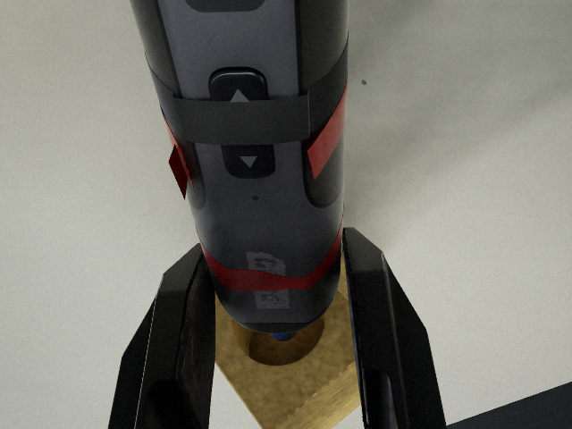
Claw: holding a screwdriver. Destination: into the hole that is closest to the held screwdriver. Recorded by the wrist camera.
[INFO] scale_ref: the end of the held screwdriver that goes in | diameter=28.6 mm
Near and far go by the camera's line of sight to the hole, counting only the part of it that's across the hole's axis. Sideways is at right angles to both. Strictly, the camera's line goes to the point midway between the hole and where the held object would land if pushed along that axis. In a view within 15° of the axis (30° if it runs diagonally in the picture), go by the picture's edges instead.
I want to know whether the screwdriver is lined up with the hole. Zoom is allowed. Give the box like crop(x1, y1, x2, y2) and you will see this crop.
crop(100, 89, 440, 429)
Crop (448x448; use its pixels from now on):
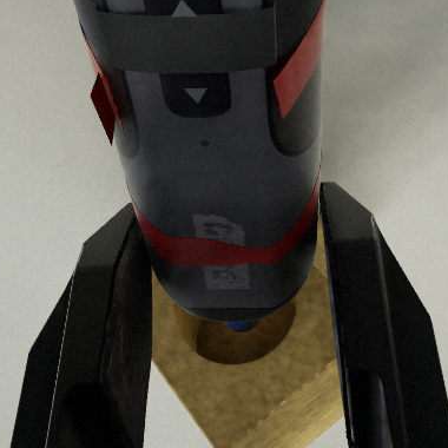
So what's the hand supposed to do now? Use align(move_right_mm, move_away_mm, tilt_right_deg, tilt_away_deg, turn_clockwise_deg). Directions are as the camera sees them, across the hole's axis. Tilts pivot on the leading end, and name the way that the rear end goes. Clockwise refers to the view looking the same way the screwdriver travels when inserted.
align(-0.6, 3.6, -8, -2, 0)
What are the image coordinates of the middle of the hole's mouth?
(234, 303)
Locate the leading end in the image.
(241, 312)
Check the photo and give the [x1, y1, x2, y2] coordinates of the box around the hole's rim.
[173, 247, 296, 364]
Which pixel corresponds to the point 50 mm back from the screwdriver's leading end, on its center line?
(228, 200)
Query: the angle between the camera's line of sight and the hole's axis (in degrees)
23°
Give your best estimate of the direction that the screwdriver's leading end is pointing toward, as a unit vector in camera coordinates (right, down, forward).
[0.05, 0.58, 0.82]
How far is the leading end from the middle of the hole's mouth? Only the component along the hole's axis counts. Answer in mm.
2 mm
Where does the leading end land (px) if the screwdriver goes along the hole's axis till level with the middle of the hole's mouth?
(242, 315)
